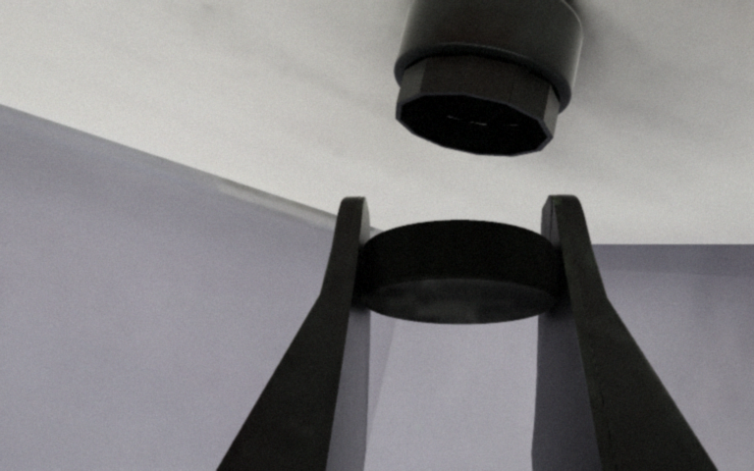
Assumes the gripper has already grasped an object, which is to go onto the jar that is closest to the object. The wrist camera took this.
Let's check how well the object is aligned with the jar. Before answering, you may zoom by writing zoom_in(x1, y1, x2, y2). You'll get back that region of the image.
zoom_in(280, 0, 590, 310)
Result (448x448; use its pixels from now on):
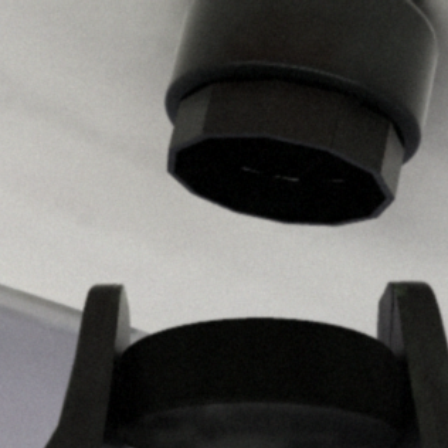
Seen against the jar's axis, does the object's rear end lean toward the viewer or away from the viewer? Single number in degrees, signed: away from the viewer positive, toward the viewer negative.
-11
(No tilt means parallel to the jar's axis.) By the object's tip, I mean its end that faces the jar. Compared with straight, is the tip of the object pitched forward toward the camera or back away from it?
The tip is pitched back away from the camera.
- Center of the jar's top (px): [275, 184]
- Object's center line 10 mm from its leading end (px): [254, 423]
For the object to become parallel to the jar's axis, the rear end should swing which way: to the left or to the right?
Left
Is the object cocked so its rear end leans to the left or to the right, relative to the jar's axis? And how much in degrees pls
Right, 12 degrees
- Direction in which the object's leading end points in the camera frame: [0.04, -0.93, 0.35]
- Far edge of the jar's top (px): [269, 221]
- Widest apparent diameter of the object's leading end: 277 px
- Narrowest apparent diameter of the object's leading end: 91 px
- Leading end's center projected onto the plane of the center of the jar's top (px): [292, 187]
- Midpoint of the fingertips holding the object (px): [252, 325]
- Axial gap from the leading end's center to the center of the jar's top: 34 mm
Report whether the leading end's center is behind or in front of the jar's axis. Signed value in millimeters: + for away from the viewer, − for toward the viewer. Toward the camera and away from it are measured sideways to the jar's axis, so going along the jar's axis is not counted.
0
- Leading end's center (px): [254, 367]
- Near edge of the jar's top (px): [284, 136]
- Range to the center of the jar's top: 14.7 cm
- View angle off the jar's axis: 69 degrees
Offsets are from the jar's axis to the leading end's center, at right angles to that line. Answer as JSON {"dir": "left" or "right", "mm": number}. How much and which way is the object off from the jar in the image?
{"dir": "right", "mm": 3}
